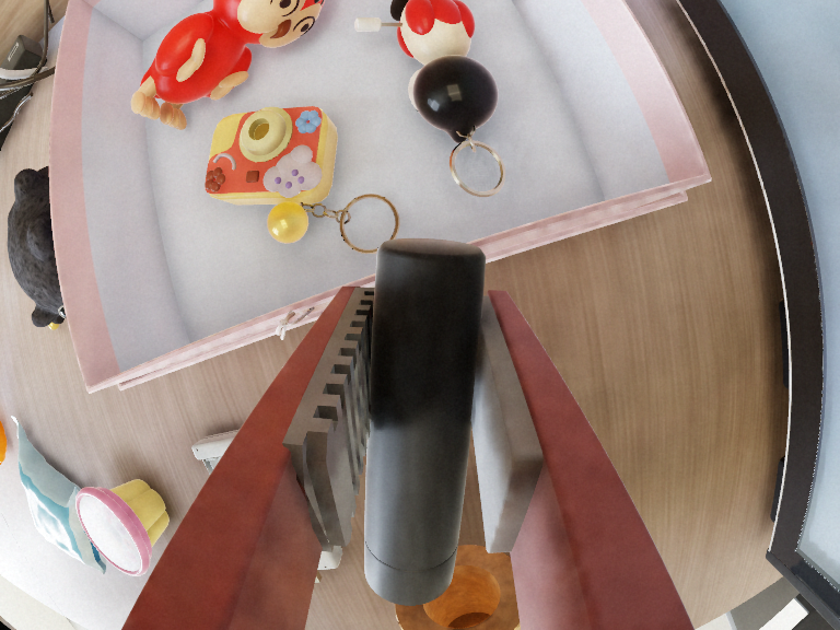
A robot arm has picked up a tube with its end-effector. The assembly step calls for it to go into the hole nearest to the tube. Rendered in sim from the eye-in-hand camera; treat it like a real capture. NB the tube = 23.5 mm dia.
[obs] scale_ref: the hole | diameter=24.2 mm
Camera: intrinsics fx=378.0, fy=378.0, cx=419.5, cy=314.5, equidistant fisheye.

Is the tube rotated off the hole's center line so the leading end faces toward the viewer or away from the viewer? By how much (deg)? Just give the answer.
away, 5°

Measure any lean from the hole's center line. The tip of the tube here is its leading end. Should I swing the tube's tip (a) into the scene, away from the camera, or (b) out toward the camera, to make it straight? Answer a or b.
b

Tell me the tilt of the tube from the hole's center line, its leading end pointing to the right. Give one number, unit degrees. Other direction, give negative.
-14
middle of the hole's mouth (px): [461, 595]
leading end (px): [408, 570]
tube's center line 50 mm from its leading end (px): [419, 428]
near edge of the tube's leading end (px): [419, 606]
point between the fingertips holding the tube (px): [423, 335]
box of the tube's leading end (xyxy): [364, 538, 452, 607]
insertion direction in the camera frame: [0.20, 0.93, 0.31]
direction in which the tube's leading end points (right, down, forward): [-0.06, 0.94, 0.33]
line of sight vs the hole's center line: 29°
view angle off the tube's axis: 32°

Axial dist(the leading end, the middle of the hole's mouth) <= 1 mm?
no
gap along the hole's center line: 23 mm
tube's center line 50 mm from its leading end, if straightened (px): [351, 429]
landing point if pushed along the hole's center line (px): [425, 606]
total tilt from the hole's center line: 15°
